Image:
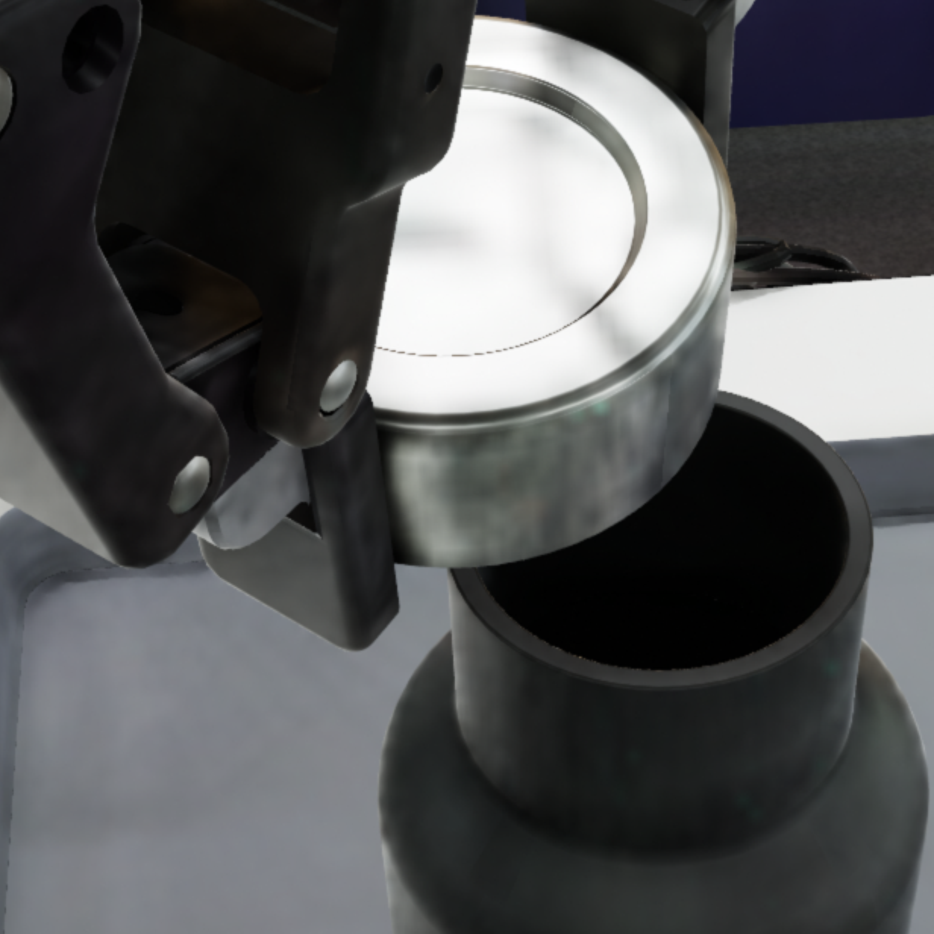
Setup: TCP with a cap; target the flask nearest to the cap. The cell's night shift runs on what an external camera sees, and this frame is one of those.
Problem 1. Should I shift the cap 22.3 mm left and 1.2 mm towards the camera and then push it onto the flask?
Not yet. That move goes the wrong way. Swing the cap's top 8° away from the camera, pivoting on its bottom. Move the cap 22.3 mm right and 1.2 mm towards the camera. Then push it straight on.
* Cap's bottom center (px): (454, 354)
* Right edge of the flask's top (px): (875, 521)
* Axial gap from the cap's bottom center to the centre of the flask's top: 25.9 mm
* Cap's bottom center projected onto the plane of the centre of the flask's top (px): (465, 523)
